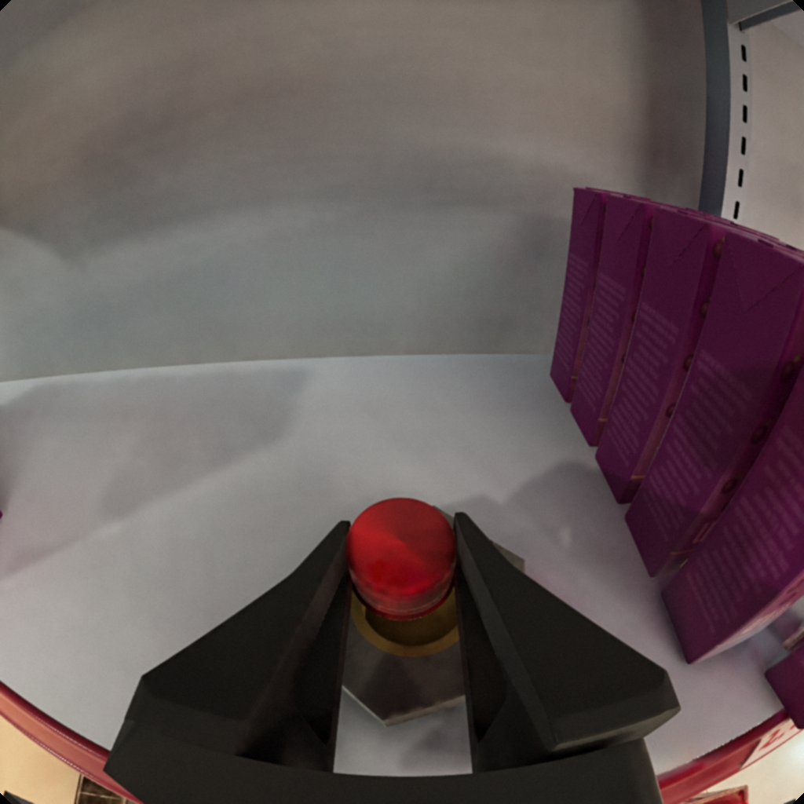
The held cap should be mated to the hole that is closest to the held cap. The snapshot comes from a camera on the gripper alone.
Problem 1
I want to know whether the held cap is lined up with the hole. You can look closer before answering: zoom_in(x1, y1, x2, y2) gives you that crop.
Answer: zoom_in(310, 490, 520, 700)
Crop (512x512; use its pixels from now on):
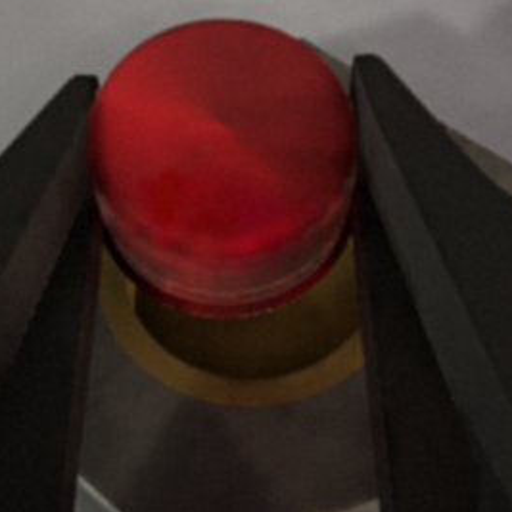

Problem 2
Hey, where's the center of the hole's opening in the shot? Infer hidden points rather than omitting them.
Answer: (251, 264)

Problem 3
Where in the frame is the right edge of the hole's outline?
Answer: (377, 256)

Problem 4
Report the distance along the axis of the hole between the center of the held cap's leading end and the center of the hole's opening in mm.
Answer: 20.0 mm

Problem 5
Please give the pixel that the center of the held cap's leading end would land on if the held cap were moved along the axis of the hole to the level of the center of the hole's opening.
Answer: (229, 265)

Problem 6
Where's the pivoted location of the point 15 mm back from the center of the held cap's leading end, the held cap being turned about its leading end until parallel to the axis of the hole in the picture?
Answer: (222, 132)

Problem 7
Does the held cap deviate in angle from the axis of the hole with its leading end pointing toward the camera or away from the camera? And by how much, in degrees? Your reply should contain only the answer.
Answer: 9° away
